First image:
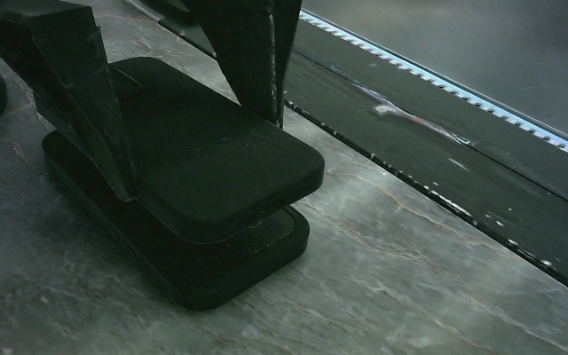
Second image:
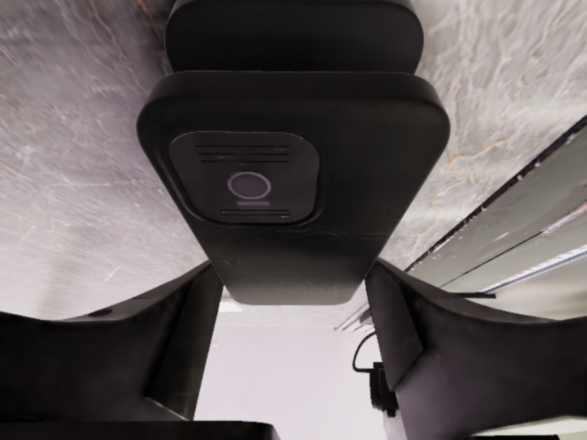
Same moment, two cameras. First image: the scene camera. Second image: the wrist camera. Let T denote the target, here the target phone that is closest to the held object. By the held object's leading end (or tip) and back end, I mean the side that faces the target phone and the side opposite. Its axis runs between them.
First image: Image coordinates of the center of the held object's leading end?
x=169, y=140
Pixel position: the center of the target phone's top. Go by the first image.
x=167, y=177
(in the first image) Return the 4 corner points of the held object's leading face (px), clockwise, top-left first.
x=27, y=104, x=151, y=70, x=336, y=182, x=198, y=256
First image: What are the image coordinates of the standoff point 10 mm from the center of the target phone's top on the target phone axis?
x=166, y=161
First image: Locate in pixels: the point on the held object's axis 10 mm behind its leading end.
x=167, y=122
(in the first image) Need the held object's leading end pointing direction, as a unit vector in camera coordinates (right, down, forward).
[-0.06, 0.82, 0.57]
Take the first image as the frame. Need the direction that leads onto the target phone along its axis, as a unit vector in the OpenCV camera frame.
[-0.09, 0.79, 0.60]
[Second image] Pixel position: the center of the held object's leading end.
x=292, y=234
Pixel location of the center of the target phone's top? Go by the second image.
x=293, y=186
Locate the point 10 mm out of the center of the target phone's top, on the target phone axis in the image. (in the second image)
x=293, y=203
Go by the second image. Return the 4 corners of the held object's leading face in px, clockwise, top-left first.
x=125, y=67, x=461, y=70, x=346, y=289, x=237, y=288
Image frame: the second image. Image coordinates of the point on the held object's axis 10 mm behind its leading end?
x=292, y=254
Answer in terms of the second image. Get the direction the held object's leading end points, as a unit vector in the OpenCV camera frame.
[0.00, -0.84, 0.54]
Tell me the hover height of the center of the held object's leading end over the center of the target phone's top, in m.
0.0247
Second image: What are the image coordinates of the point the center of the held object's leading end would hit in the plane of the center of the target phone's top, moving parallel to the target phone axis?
x=292, y=189
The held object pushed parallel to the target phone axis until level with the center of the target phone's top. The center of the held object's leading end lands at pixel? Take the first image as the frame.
x=170, y=180
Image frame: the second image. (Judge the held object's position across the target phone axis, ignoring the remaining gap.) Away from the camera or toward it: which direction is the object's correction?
Toward the camera.
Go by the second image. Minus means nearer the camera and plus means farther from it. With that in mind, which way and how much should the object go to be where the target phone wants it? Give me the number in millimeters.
-3.1 mm
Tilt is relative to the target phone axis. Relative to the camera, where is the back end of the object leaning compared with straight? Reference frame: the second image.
Toward the camera
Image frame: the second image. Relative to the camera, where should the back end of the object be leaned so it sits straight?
Away from the camera
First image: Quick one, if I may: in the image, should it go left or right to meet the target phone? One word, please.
left
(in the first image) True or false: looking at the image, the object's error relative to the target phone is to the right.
True
